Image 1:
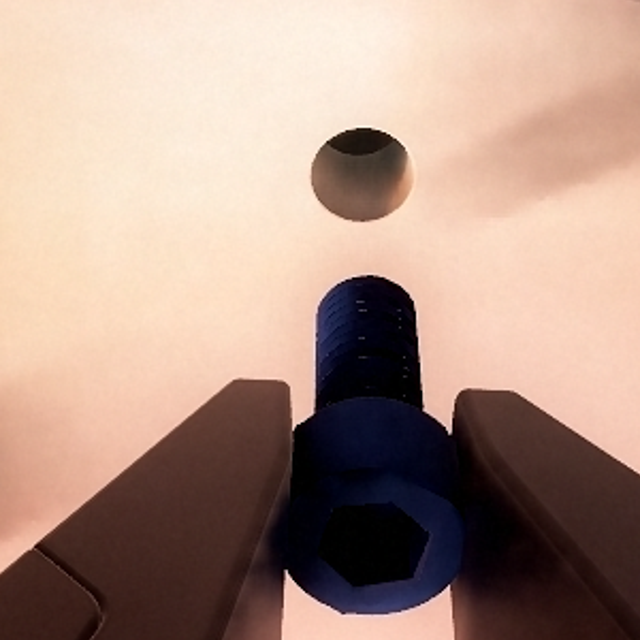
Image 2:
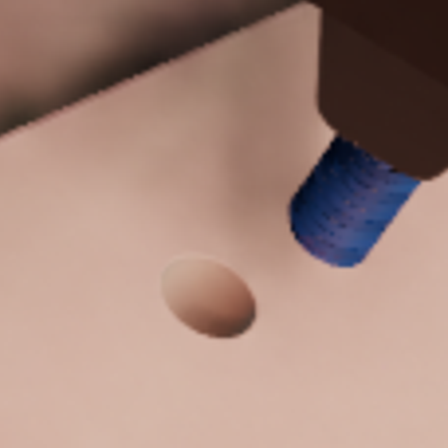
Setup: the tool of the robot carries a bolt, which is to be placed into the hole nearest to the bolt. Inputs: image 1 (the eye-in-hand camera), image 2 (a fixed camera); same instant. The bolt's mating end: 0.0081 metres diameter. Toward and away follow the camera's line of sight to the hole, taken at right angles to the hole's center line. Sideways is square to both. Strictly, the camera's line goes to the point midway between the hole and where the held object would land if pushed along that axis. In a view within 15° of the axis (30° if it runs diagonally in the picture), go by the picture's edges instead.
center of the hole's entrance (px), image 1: [362, 176]
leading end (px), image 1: [366, 314]
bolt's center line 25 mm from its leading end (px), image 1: [371, 511]
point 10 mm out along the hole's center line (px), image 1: [365, 228]
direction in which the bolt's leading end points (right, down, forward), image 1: [0.03, -0.46, 0.89]
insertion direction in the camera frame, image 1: [0.02, -0.44, 0.90]
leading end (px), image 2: [327, 229]
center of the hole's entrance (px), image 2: [209, 295]
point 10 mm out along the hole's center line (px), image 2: [254, 226]
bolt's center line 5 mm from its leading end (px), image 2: [353, 193]
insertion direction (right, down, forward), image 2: [-0.42, 0.63, 0.66]
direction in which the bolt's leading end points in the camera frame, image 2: [-0.43, 0.61, 0.67]
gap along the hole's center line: 15 mm
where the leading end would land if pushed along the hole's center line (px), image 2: [259, 331]
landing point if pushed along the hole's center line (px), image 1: [361, 230]
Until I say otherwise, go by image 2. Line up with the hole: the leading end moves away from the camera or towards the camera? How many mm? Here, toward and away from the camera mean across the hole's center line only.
0 mm
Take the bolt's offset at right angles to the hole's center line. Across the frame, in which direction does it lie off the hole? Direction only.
right
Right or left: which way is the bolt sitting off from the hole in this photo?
right
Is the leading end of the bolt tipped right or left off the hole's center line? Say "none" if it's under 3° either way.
none
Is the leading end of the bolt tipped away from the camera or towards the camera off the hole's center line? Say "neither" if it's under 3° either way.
neither
